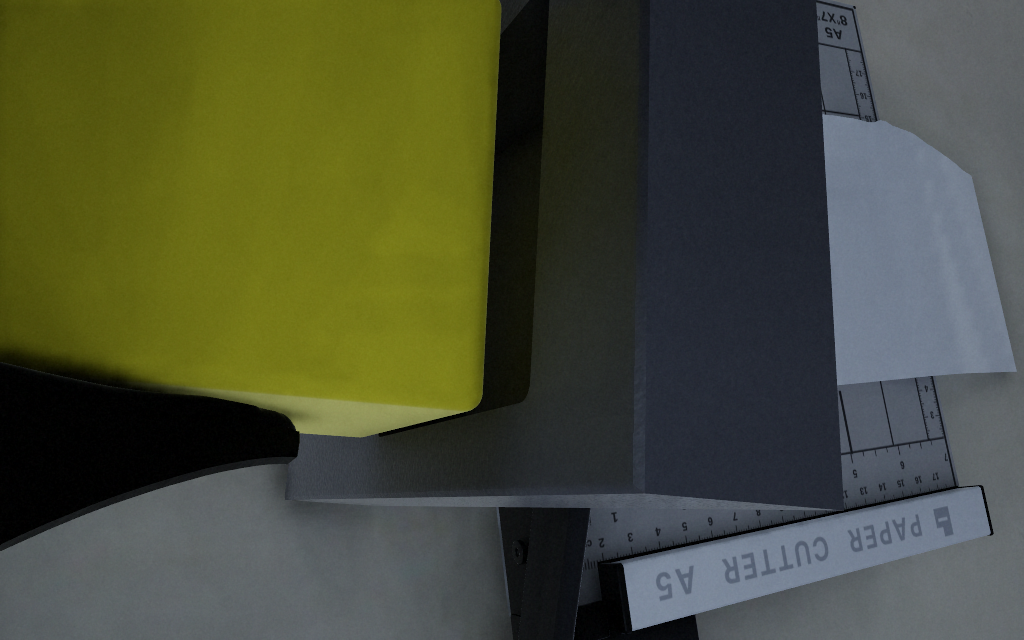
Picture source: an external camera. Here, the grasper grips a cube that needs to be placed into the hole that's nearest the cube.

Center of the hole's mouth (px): (450,240)
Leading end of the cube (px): (427,249)
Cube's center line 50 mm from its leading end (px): (98,192)
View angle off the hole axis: 70 deg
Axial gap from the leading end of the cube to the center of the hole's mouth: 3 mm
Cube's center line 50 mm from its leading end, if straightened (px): (99,177)
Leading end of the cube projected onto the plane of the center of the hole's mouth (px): (442,252)
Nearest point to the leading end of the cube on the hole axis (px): (435,236)
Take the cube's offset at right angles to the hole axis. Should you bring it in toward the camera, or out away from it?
In toward the camera
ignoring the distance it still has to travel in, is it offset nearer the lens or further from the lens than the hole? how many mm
further from the lens, 3 mm
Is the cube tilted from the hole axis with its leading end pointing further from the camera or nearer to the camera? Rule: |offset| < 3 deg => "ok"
ok
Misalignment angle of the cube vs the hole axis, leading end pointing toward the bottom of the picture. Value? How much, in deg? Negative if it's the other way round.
-2
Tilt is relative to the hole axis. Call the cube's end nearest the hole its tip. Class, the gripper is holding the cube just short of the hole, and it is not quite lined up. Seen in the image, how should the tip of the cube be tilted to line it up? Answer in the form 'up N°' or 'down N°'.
down 2°
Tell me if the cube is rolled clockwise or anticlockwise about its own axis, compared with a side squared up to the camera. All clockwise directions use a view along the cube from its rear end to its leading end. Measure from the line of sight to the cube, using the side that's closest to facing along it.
Anticlockwise
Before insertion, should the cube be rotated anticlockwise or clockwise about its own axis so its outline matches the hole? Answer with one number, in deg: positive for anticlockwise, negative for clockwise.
+1
